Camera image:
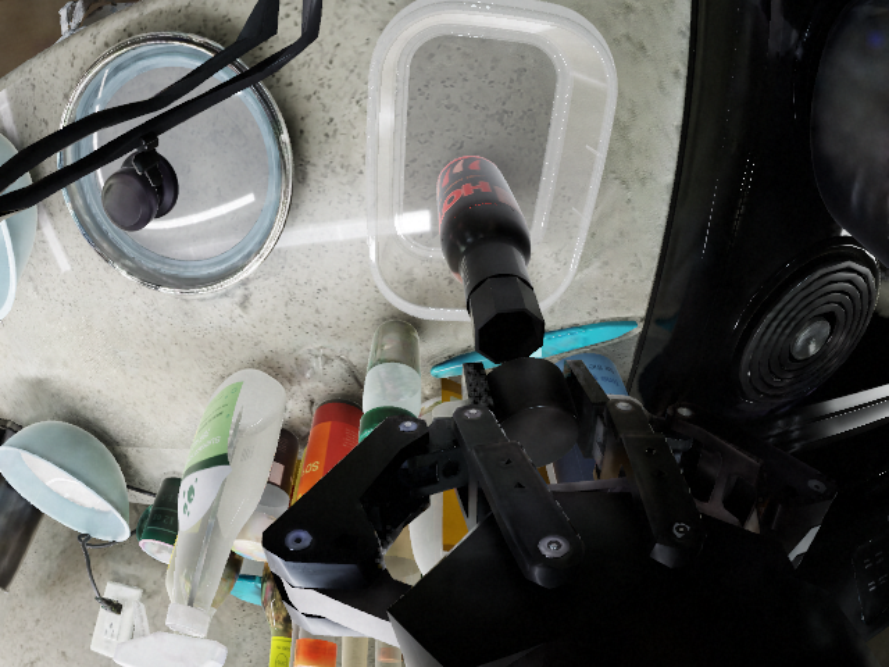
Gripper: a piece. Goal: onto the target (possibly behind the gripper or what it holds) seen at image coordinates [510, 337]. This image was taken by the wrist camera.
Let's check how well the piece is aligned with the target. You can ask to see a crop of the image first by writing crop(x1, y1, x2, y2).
crop(400, 260, 600, 460)
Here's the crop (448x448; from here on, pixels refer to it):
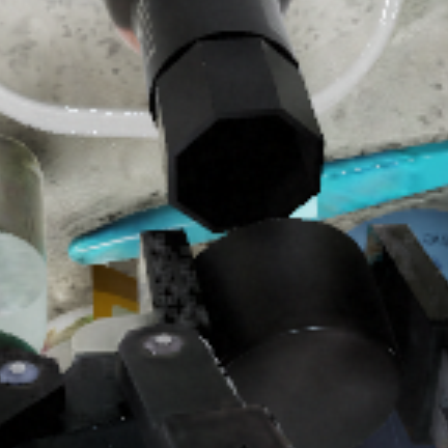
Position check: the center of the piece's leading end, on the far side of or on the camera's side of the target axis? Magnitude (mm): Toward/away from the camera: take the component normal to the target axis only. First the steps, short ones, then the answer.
Leading end at (273, 295), target at (246, 174)
Gap along the axis ≈ 14.7 mm
Pushed straight on, it lands at (259, 237)
Its miss has a component of 64.3 px away from the camera
Scale that way ≈ 4.14 px/mm
Offset = 64.3 / 4.14 = 15.5 mm
So: Far side, 15.5 mm
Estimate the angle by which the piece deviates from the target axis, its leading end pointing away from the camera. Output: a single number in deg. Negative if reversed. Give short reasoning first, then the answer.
If it were straight, the piece would be seen about 48° from end-on
It's seen about 42° from end-on
Its tail end leans 48 - 42 = 6° towards the camera, so its leading end points away from the camera
So: 6
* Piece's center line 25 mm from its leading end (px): (299, 401)
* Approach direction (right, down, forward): [-0.04, -0.63, 0.77]
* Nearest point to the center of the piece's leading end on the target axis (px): (260, 232)
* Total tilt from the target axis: 6°
